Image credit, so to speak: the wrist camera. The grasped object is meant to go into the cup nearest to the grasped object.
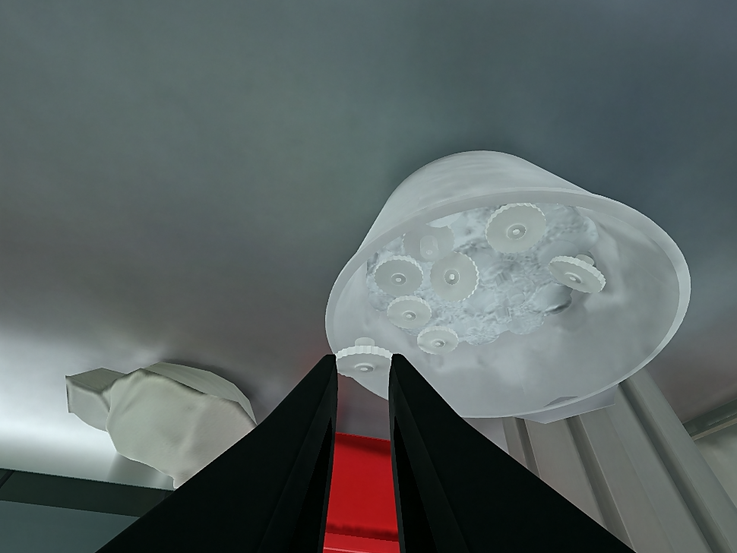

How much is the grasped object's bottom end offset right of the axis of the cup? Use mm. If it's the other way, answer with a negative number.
-34.3
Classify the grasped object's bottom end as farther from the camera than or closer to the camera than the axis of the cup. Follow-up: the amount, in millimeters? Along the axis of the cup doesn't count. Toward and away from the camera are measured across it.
7.1 mm closer
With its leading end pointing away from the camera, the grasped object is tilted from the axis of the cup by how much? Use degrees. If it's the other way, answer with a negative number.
-10
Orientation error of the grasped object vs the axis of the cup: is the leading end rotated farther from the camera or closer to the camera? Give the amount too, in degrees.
10 degrees closer
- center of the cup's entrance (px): [489, 344]
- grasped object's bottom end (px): [364, 341]
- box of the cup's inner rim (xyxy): [334, 203, 678, 415]
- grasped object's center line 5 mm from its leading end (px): [364, 359]
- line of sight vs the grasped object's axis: 63 degrees
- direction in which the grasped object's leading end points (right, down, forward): [-0.03, -0.76, 0.65]
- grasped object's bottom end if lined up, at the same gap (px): [492, 355]
